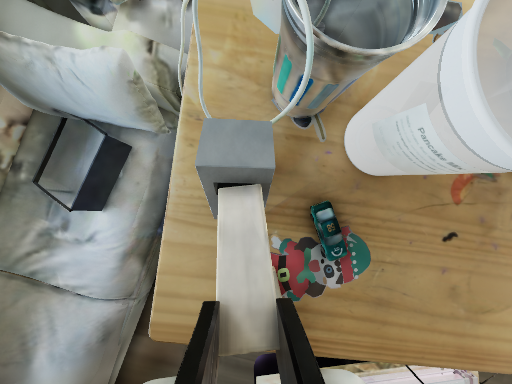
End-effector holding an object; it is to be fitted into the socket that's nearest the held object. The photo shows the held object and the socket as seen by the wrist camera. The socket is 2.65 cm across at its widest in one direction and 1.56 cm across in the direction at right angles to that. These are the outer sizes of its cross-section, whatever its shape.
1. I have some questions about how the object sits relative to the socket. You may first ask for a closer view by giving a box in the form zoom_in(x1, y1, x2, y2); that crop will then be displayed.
zoom_in(110, 144, 350, 384)
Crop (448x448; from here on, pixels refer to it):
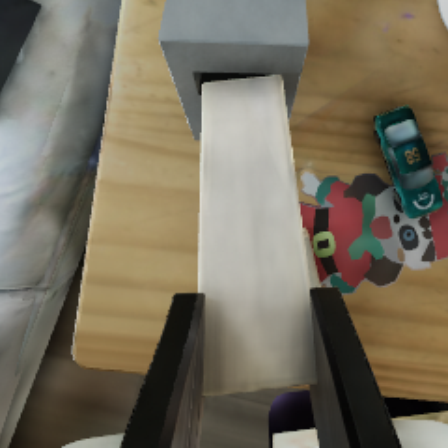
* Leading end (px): (244, 90)
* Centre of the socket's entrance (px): (233, 85)
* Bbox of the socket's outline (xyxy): [192, 71, 273, 96]
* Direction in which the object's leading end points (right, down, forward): [-0.09, -0.83, 0.55]
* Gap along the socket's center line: 3.6 mm
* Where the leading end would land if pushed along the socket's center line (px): (244, 80)
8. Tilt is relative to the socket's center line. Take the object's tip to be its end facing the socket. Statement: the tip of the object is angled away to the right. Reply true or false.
false
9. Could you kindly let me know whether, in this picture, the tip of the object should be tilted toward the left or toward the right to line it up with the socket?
The tip should be tilted toward the right.
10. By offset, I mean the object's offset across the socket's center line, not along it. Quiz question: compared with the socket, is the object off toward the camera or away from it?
Toward it
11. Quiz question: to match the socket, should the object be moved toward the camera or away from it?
Away from it
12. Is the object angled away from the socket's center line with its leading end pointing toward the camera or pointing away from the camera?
Away
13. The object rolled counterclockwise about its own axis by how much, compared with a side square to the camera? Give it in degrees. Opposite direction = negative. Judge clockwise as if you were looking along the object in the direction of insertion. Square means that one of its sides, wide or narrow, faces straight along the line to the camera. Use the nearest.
5
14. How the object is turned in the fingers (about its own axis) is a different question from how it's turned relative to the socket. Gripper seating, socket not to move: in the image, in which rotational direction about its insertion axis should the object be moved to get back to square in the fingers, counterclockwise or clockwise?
Clockwise
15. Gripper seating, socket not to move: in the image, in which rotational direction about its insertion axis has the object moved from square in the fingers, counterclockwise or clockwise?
Counterclockwise
